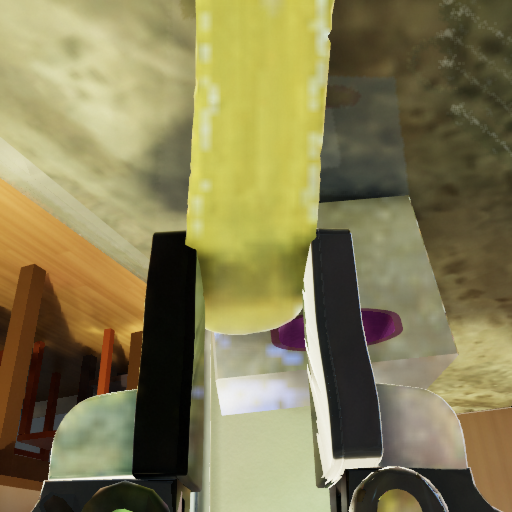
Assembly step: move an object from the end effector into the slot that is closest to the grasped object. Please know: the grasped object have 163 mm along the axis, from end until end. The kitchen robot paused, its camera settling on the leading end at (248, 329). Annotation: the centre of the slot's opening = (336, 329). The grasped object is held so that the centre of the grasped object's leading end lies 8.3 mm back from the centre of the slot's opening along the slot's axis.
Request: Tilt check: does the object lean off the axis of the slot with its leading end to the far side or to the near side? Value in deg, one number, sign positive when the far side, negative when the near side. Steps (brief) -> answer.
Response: If it were straight, the object would be seen about 23° from end-on
It's seen about 22° from end-on
Its tail end leans 23 - 22 = 1° to the near side, so its leading end points to the far side
Final answer: 1
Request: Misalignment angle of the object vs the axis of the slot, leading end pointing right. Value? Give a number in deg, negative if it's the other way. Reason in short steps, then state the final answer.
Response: Leading end at (248, 329)
50 mm back along its center line: (242, 197)
If it were straight, that would be at (247, 192)
The difference has a component of 4.5 px left
At about 7.03 px/mm, that's 4.5 / 7.03 = 0.6 mm
Its tail end leans asin(0.6 / 50) = 1° that way, so its leading end points right
Final answer: 1
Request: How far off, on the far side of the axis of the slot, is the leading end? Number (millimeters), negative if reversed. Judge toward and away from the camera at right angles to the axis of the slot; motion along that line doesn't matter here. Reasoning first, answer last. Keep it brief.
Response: Leading end at (248, 329), slot at (336, 329)
Gap along the axis ≈ 8.3 mm
Pushed straight in, it lands at (249, 343)
Its miss has a component of 30.4 px to the near side
Scale that way ≈ 3.97 px/mm
Offset = 30.4 / 3.97 = 7.7 mm
Final answer: -7.7
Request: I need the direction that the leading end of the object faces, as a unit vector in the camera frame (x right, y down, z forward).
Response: [0.01, 0.49, 0.87]
